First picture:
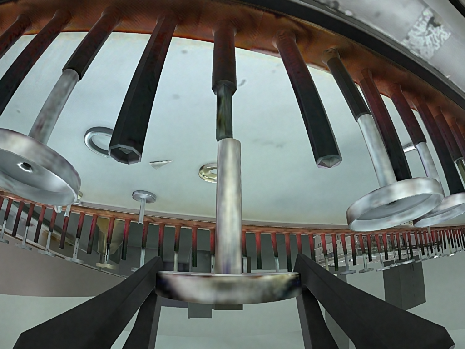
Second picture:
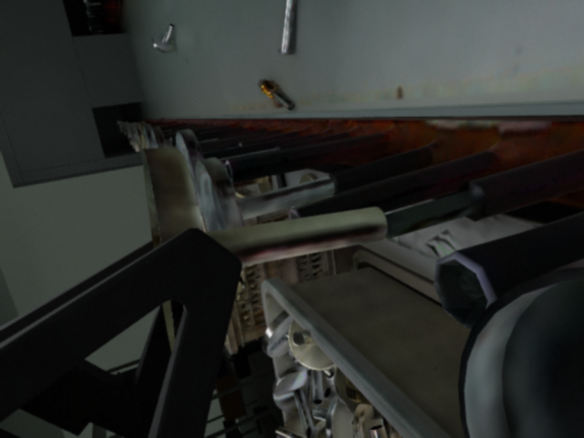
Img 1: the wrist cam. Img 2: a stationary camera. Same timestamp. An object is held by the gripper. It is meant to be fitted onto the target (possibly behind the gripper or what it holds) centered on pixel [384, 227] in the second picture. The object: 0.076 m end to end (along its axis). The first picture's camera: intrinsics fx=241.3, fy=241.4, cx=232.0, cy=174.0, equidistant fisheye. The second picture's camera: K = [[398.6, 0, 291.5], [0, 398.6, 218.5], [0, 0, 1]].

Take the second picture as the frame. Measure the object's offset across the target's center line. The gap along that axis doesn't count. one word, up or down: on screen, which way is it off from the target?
up
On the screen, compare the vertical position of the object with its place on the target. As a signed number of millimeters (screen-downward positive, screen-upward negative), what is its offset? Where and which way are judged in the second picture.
-2.1 mm
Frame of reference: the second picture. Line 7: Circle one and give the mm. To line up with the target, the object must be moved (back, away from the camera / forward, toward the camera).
Forward, toward the camera, 2.3 mm
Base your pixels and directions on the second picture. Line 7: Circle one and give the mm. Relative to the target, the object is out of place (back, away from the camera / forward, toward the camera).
Back, away from the camera, 2.3 mm
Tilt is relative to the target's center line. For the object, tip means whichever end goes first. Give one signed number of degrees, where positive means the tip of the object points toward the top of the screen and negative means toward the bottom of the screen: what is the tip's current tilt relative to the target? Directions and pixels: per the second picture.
-5.6
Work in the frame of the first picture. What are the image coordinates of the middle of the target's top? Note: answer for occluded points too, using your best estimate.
[224, 140]
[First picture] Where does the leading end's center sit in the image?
[229, 143]
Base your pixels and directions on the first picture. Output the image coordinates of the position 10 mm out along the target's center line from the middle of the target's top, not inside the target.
[223, 156]
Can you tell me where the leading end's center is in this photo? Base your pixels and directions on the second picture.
[377, 223]
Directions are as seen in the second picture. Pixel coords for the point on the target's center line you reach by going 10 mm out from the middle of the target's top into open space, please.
[360, 234]
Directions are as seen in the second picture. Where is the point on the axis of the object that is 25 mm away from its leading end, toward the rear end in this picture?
[315, 234]
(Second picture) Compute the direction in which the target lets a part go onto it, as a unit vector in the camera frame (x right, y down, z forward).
[0.90, -0.24, 0.36]
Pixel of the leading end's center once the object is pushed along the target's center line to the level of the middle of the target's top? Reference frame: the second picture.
[379, 223]
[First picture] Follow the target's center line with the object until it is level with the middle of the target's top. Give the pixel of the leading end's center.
[229, 142]
